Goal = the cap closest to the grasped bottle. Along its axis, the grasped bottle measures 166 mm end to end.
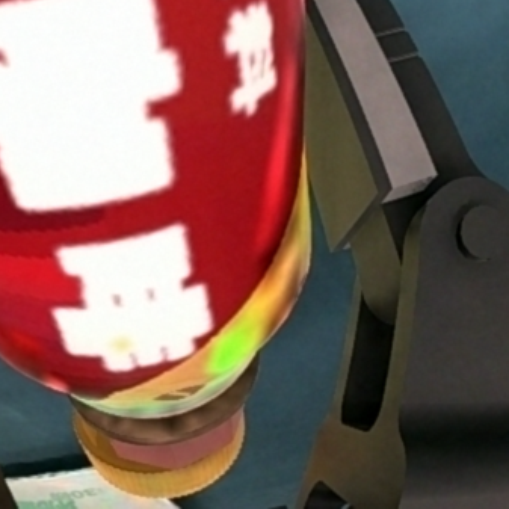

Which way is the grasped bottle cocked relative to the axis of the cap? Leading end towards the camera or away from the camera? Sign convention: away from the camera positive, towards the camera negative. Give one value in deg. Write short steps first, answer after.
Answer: Leading end at x=172, y=408
50 mm back along its center line: x=130, y=233
If it were straight, that would be at x=128, y=235
The difference has a component of 1.6 px away from the camera
At about 3.9 px/mm, that's 1.6 / 3.9 = 0.4 mm
Its tail end leans asin(0.4 / 50) = 0° that way
Answer: 0
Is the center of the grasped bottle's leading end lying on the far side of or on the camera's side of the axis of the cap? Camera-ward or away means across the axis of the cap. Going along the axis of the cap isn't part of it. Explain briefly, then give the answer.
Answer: Leading end at x=172, y=408, cap at x=155, y=402
Gap along the axis ≈ 1.3 mm
Pushed straight in, it lands at x=172, y=411
Its miss has a component of 12.9 px towards the camera
Scale that way ≈ 3.61 px/mm
Offset = 12.9 / 3.61 = 3.6 mm
Answer: Camera's side
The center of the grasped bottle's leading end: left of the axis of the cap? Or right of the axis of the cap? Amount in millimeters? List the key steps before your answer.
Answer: Leading end at x=172, y=408, cap at x=155, y=402
Gap along the axis ≈ 1.3 mm
Pushed straight in, it lands at x=172, y=411
Its miss has a component of 14.2 px right
Scale that way ≈ 4.75 px/mm
Offset = 14.2 / 4.75 = 3.0 mm
Answer: 3.0 mm right
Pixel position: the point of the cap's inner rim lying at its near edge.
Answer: x=172, y=463
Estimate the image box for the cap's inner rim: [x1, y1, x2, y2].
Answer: [81, 347, 232, 465]
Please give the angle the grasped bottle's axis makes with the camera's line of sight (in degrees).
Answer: 33
